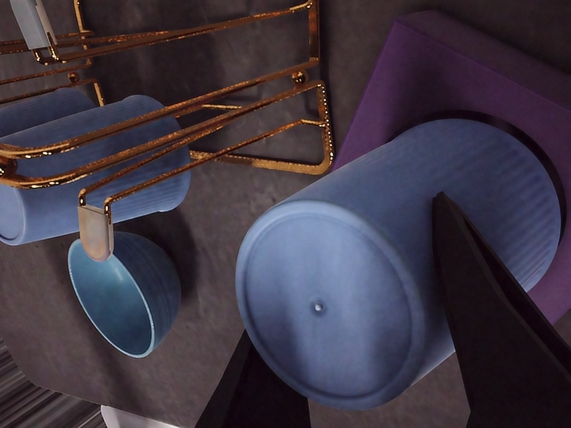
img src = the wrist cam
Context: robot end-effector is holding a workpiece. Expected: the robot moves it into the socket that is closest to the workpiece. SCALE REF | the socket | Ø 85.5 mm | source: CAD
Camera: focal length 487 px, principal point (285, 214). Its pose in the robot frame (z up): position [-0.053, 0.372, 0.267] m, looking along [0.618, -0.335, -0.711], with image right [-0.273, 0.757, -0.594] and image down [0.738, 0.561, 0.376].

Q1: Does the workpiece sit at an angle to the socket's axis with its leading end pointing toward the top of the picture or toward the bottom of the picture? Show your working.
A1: Leading end at (449, 217)
50 mm back along its center line: (405, 248)
If it were straight, that would be at (400, 271)
The difference has a component of 21.9 px toward the top of the picture
At about 2.4 px/mm, that's 21.9 / 2.4 = 9.1 mm
Its tail end leans asin(9.1 / 50) = 10° that way, so its leading end points toward the bottom of the picture
Final answer: Down

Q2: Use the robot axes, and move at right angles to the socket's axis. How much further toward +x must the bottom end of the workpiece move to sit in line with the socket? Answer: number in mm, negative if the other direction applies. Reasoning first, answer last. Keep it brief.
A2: Move to the right ≈ -0.7 mm, along [-0.34, 0.94, 0.00]
Move toward the bottom of the picture ≈ -1.6 mm, along [0.94, 0.34, 0.00]
x: -0.7 × -0.34 + -1.6 × 0.94 = -1.3 mm
Final answer: -1.3

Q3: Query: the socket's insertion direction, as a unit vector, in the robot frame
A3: [0.00, 0.00, -1.00]

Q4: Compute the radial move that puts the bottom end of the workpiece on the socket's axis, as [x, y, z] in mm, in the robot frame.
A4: [-1.2, -1.2, 0.0]

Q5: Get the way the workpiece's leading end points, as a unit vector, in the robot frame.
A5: [0.17, 0.06, -0.98]

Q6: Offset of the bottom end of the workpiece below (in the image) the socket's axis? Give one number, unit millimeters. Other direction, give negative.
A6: 1.6

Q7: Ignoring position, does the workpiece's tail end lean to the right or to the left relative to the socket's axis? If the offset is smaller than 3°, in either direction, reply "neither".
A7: neither

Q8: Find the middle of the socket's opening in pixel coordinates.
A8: (456, 205)

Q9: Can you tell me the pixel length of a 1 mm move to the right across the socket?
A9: 2.3

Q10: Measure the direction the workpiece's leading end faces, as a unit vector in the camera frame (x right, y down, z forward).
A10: [0.58, -0.21, 0.79]

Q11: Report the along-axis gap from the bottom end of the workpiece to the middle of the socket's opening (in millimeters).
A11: 9.8 mm

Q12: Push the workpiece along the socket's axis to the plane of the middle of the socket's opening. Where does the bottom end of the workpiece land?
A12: (457, 209)

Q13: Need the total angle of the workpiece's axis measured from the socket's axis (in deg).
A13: 11°
